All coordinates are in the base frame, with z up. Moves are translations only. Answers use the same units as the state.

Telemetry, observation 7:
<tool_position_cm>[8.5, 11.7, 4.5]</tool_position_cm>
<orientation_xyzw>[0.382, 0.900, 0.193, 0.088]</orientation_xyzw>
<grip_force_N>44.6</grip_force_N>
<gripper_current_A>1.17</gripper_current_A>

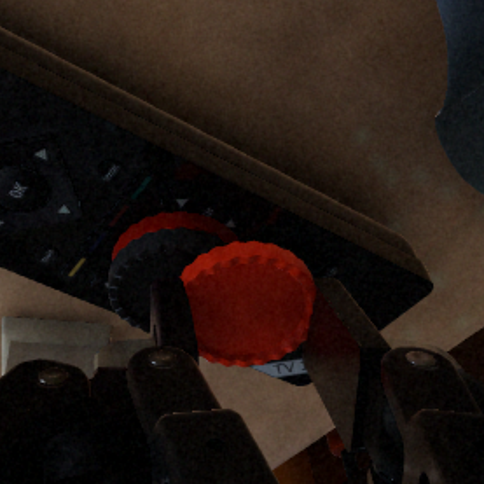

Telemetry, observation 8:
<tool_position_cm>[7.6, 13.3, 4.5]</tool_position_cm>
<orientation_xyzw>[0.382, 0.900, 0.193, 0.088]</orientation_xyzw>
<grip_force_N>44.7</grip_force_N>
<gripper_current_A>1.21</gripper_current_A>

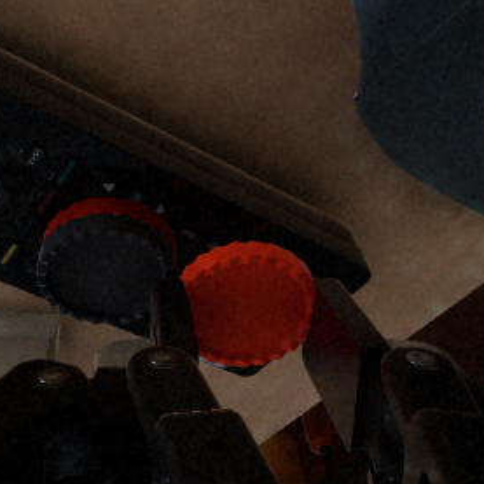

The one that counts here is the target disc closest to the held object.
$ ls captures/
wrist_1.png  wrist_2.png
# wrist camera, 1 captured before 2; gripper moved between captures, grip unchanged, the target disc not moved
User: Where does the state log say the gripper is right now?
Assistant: [7.6, 13.3, 4.5]
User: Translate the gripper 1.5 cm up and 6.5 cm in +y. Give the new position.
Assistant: [7.6, 19.8, 6.0]
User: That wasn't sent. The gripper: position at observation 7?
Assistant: [8.5, 11.7, 4.5]
